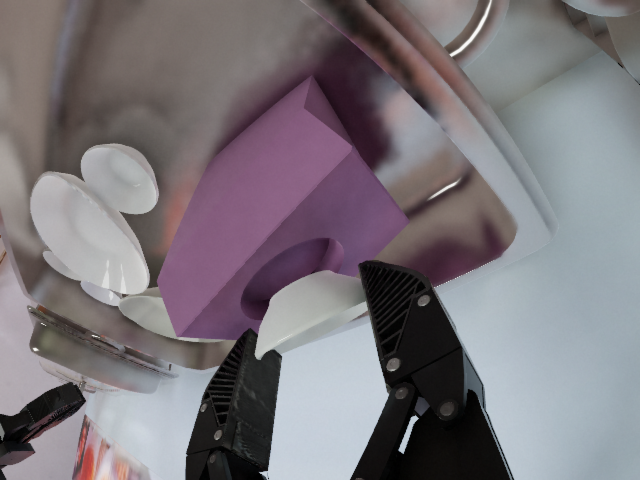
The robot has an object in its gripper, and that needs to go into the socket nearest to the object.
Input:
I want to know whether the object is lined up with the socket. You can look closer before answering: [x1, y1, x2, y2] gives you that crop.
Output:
[210, 190, 390, 370]
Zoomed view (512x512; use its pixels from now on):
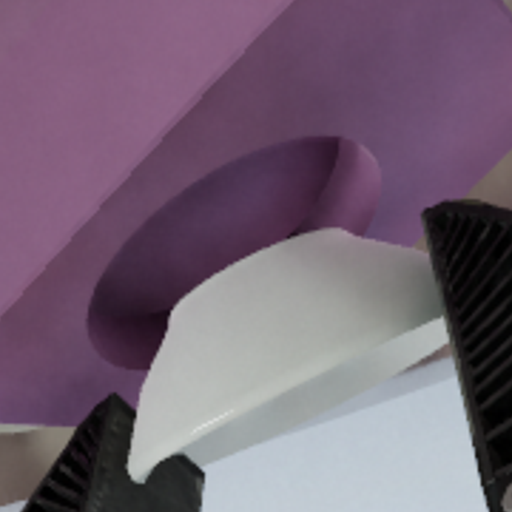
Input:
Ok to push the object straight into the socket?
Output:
No. Swing the object's tail end 8° right and 13° toward the camera, pivoting on its leading end. Shift the object 1.2 mm left and 2.7 mm away from the camera. Then slide it straight in.
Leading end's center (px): [260, 279]
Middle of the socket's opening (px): [241, 264]
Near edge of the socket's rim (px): [187, 186]
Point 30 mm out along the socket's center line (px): [331, 390]
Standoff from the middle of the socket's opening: 6.0 mm
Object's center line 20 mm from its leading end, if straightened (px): [321, 364]
